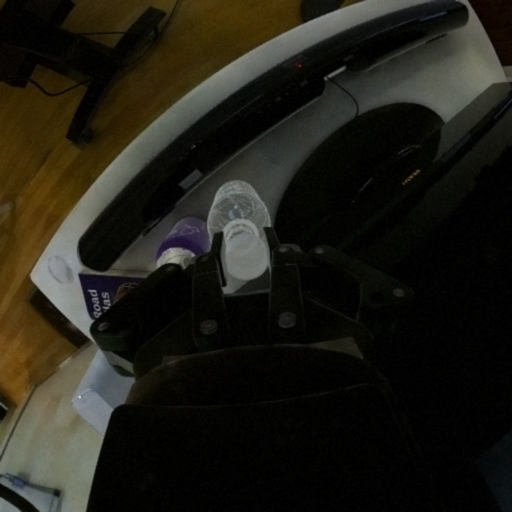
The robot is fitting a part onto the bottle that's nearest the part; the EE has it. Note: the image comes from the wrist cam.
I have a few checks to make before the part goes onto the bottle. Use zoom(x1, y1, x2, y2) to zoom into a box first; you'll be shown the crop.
zoom(190, 180, 290, 280)
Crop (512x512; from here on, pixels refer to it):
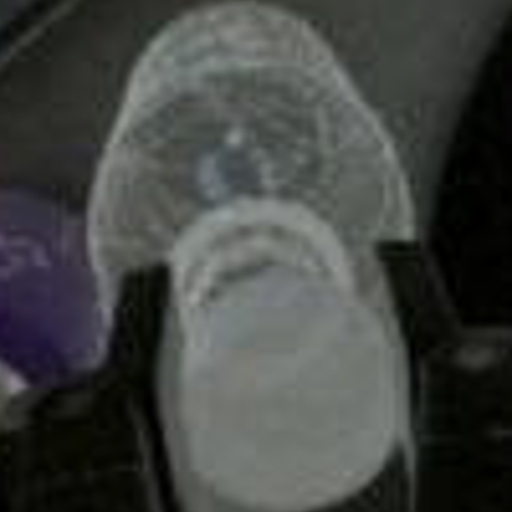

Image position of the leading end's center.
(287, 371)

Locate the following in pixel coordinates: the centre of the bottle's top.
(262, 319)

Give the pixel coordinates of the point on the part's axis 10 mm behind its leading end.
(289, 406)

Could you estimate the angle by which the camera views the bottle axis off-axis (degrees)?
20 degrees

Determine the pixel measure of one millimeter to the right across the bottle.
6.4

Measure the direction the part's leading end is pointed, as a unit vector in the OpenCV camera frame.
[-0.06, -0.46, 0.89]

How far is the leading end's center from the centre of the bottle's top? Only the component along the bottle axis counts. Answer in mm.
30 mm

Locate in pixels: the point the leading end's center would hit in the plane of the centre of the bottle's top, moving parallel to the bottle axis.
(275, 297)

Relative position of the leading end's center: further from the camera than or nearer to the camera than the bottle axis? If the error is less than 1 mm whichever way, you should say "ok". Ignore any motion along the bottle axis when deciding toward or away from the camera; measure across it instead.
Nearer

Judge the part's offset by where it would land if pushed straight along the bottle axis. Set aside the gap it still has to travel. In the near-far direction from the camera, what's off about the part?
It's too near the camera.

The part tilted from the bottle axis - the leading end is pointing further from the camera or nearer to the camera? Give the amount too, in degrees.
Nearer, 4 degrees

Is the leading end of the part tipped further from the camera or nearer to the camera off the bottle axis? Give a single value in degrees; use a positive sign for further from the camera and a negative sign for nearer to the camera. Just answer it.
-4

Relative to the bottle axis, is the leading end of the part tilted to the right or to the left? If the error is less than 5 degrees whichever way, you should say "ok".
ok
